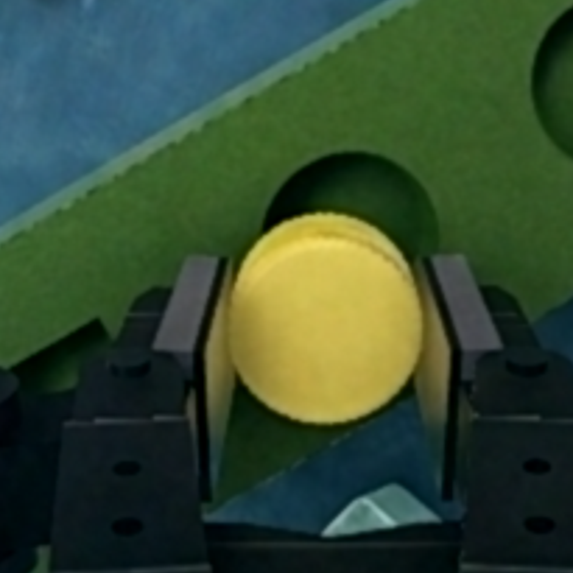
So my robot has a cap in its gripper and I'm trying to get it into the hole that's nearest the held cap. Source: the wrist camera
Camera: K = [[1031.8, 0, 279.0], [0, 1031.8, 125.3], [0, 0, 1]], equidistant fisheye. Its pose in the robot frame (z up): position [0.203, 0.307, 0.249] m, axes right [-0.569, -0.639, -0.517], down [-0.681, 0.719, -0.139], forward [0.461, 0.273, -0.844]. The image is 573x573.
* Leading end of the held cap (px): [324, 301]
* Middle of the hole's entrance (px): [351, 241]
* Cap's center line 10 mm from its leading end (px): [324, 317]
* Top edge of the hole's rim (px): [352, 151]
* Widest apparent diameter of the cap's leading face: 181 px
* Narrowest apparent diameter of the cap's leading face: 173 px
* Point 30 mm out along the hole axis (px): [388, 281]
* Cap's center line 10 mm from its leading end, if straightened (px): [334, 317]
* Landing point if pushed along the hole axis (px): [320, 294]
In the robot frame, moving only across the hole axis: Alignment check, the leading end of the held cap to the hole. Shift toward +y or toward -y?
-y
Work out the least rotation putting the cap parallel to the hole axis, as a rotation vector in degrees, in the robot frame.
[5, -7, 1]
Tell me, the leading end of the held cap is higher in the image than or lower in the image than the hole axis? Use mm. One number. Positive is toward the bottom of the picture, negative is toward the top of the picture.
+9
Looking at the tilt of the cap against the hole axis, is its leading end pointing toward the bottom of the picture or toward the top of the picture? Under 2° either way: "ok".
ok
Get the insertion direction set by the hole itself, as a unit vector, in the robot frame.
[0.57, 0.28, -0.77]
